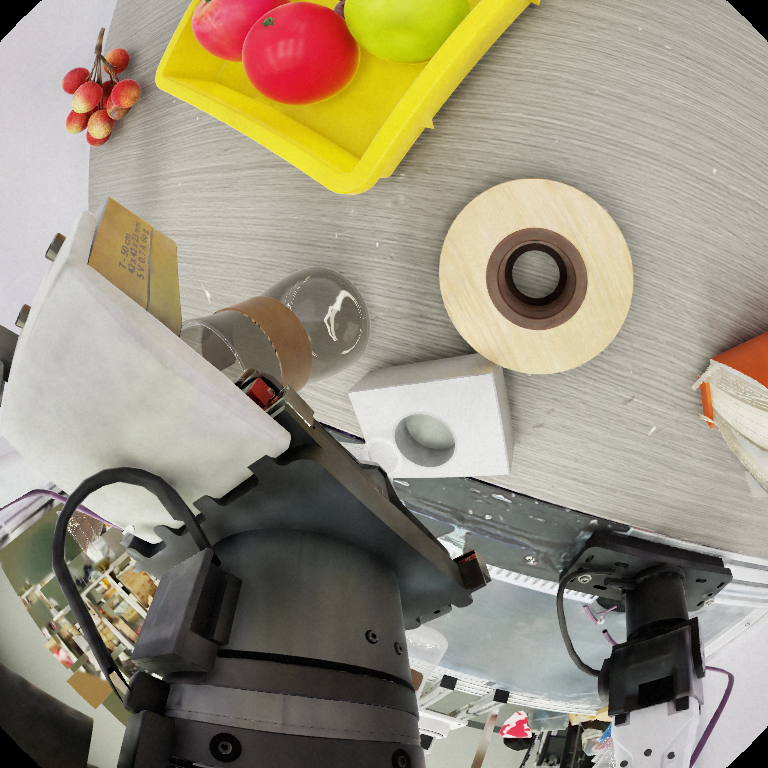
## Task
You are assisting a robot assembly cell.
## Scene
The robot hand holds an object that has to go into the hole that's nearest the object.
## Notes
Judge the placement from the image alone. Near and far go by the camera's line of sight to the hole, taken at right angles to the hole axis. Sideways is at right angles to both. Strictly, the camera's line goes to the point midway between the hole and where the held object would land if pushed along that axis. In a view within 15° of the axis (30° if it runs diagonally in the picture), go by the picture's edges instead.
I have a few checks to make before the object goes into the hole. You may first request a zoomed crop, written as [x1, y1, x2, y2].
[290, 320, 520, 550]
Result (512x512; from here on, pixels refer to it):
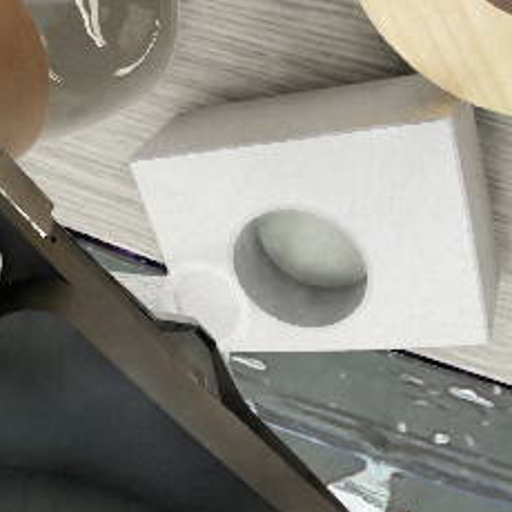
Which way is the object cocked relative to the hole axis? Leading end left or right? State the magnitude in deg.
right, 10°
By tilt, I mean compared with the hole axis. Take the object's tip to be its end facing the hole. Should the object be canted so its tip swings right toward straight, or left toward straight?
Left
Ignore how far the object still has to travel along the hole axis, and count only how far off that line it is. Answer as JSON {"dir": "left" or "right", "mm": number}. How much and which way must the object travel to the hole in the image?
{"dir": "right", "mm": 19.8}
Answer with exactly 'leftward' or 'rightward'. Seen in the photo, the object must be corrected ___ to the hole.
rightward
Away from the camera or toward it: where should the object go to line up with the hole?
Toward it
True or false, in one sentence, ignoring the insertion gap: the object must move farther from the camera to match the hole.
False, it must not move farther from the camera.
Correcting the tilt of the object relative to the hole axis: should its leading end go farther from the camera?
no
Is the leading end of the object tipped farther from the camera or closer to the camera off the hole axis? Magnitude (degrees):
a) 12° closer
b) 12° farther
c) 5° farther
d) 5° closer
c
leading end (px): (207, 305)
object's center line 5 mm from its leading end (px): (199, 311)
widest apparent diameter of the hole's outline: 141 px
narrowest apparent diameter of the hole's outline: 111 px
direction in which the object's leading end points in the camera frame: [0.49, -0.26, 0.83]
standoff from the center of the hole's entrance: 8.1 mm
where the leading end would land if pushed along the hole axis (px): (216, 292)
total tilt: 11°
